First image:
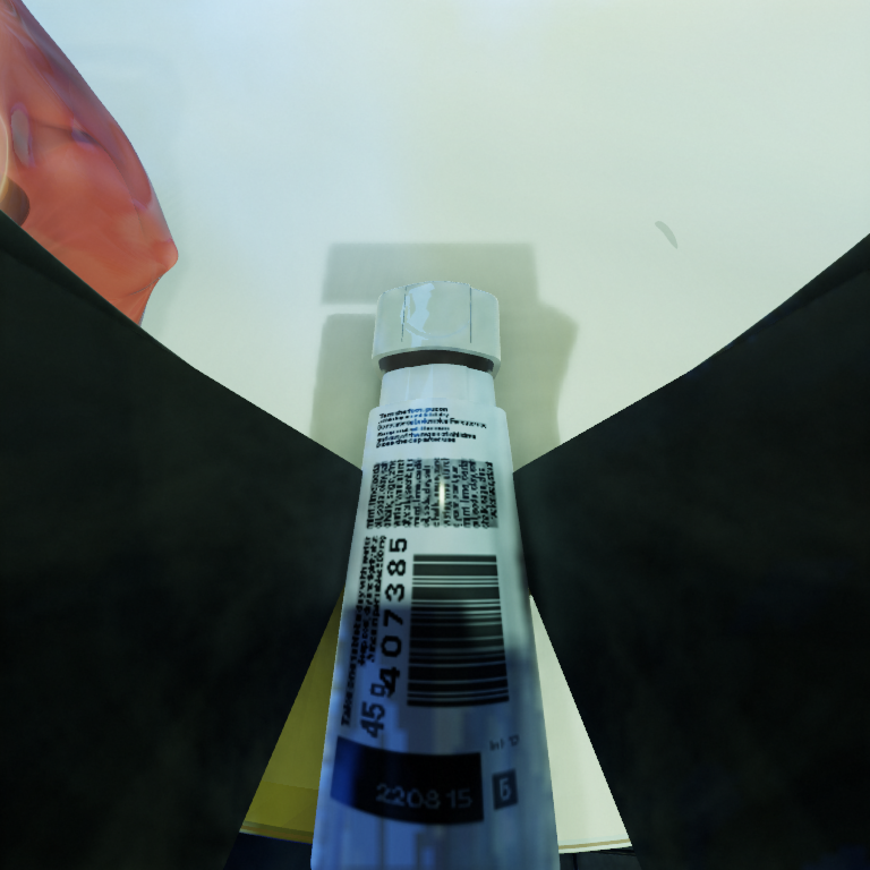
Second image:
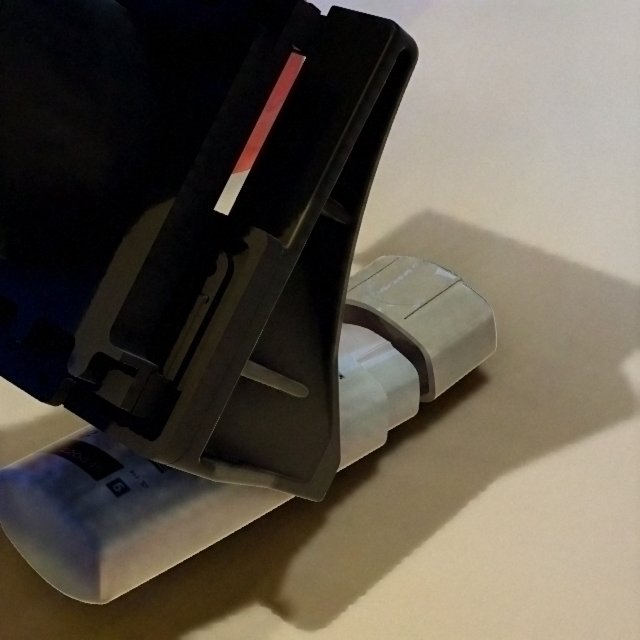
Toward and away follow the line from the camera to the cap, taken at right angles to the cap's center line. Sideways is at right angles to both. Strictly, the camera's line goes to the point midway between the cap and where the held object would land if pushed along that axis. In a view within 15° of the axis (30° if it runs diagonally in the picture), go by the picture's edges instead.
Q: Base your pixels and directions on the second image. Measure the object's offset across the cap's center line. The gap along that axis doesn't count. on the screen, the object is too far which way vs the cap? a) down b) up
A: a
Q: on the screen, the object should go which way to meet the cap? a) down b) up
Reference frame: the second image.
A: b
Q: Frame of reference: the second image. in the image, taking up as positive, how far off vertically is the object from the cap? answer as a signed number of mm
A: -2.9 mm
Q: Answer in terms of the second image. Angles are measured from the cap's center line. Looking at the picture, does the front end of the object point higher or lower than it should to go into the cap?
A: lower
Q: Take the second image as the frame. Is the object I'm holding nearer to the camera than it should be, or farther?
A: It's farther than it should be.
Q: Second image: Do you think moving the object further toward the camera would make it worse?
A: No
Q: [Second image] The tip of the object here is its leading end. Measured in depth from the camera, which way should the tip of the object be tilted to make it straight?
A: Toward the camera
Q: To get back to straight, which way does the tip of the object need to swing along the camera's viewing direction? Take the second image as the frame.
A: Toward the camera
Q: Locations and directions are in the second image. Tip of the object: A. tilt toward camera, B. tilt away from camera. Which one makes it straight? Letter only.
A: A
